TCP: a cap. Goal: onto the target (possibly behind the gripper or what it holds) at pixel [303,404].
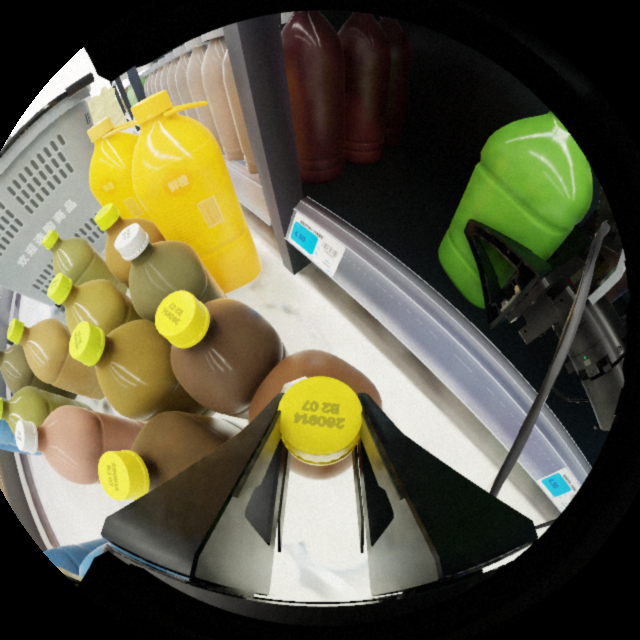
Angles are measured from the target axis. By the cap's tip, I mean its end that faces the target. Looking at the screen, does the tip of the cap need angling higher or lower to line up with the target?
Higher

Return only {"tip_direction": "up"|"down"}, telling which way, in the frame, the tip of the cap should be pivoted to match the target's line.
{"tip_direction": "up"}

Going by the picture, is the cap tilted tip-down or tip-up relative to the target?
tip-down

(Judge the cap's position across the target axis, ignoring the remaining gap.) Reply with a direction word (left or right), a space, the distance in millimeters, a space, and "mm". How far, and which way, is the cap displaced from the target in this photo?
right 7.7 mm

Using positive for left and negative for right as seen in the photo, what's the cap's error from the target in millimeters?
-7.7 mm

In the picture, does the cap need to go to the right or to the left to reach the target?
It needs to go to the left.

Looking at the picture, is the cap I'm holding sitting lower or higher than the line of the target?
lower

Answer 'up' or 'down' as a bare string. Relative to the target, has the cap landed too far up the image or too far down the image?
down

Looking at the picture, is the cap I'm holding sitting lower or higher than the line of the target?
lower
